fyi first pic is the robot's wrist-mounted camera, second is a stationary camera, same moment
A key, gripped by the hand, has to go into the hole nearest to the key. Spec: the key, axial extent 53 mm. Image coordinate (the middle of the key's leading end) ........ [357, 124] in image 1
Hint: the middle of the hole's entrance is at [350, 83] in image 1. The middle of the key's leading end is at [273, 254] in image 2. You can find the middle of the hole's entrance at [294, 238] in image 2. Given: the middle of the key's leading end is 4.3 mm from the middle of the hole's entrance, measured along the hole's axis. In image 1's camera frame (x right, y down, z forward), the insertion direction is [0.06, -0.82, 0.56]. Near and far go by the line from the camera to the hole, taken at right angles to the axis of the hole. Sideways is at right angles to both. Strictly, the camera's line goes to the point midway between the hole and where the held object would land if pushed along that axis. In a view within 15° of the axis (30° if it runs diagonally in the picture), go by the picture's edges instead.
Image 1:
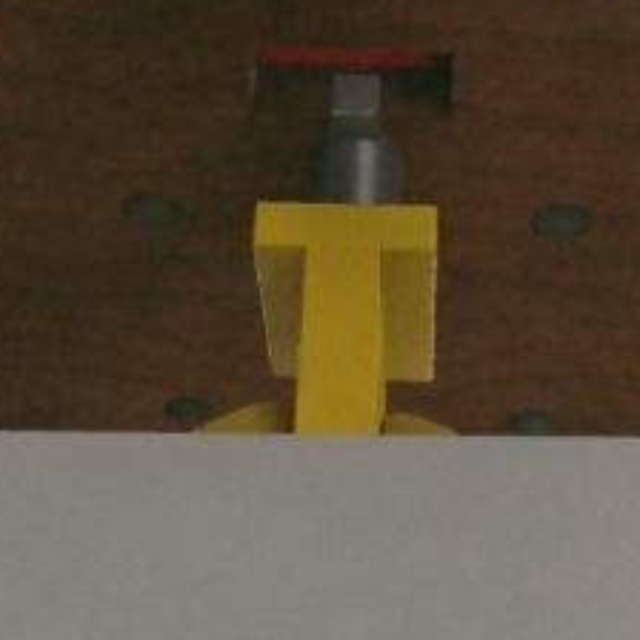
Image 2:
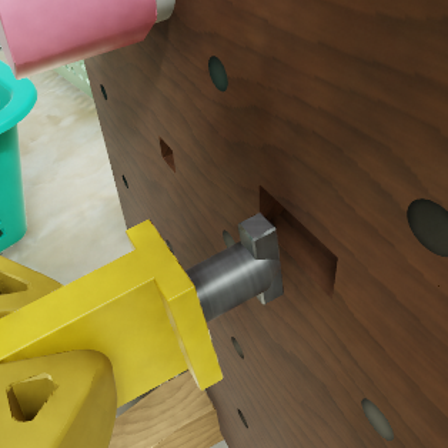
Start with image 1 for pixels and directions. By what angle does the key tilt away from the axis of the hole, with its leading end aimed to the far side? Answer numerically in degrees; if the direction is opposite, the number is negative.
-5
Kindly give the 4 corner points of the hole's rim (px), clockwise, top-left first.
[245, 48], [455, 52], [452, 117], [251, 112]
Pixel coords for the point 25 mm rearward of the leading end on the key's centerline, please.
[344, 388]
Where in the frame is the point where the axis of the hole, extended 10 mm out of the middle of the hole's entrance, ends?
[344, 174]
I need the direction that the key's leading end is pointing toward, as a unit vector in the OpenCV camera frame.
[0.06, -0.87, 0.48]
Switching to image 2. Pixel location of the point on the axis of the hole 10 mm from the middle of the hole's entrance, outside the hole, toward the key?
[237, 264]
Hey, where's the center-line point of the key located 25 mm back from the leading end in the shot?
[126, 333]
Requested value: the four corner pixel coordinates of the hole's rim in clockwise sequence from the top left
[259, 184], [338, 258], [333, 299], [260, 222]
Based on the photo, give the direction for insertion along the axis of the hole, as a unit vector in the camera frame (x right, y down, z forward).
[0.92, -0.36, 0.17]
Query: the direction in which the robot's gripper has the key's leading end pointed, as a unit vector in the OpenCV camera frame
[0.89, -0.44, 0.11]
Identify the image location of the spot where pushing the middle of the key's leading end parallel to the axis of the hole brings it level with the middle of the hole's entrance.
[297, 243]
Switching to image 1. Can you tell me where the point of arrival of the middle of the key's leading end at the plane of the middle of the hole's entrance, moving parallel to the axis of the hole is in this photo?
[359, 86]
